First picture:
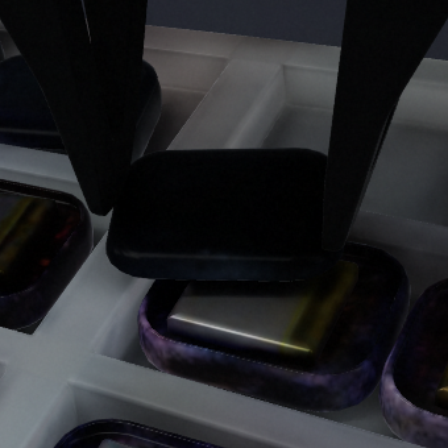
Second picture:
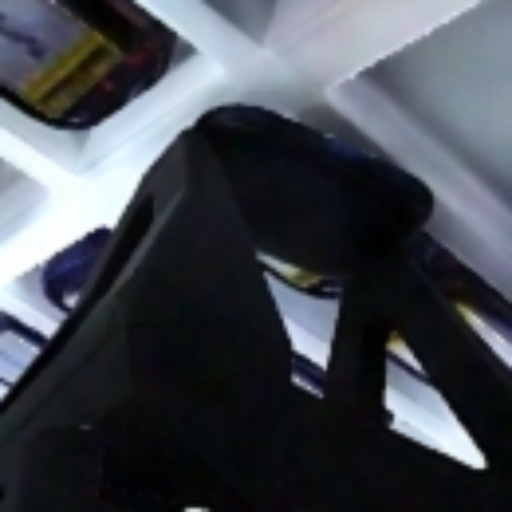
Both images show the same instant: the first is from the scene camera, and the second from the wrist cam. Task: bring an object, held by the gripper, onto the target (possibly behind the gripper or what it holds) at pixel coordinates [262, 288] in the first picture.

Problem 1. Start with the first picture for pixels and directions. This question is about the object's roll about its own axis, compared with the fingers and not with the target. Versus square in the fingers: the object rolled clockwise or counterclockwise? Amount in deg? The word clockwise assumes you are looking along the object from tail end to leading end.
Counterclockwise, 11°
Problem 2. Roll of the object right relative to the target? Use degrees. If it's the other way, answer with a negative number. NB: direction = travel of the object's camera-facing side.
18
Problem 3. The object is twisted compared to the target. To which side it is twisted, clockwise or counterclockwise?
Counterclockwise
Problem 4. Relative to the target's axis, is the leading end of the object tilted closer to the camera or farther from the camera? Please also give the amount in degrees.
Farther, 2°
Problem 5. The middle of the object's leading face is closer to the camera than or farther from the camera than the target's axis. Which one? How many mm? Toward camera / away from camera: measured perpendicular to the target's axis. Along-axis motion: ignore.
Farther, 17.9 mm
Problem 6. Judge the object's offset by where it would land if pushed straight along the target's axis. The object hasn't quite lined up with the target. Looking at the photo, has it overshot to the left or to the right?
It has overshot to the left.
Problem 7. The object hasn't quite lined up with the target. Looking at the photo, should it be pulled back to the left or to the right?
It should be pulled back to the right.
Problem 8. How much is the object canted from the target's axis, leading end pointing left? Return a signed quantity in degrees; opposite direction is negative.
1
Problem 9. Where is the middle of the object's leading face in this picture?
[224, 214]
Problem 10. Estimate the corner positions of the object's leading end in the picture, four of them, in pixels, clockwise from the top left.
[124, 157], [345, 153], [344, 282], [98, 278]
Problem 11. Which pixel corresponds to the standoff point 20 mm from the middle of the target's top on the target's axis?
[260, 208]
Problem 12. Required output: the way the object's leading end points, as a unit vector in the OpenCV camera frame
[0.21, 0.68, 0.70]
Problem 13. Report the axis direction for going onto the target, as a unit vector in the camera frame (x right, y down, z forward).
[0.21, 0.70, 0.68]
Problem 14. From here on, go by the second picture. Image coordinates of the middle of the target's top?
[296, 237]
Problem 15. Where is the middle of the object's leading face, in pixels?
[293, 195]
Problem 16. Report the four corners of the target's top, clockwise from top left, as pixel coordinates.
[198, 221], [290, 173], [394, 252], [301, 291]
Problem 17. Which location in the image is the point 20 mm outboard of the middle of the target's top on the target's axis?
[278, 321]
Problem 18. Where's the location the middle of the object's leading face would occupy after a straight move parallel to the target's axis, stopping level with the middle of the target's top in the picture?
[297, 176]
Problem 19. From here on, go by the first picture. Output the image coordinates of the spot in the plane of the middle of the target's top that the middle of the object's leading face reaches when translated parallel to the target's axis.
[225, 231]
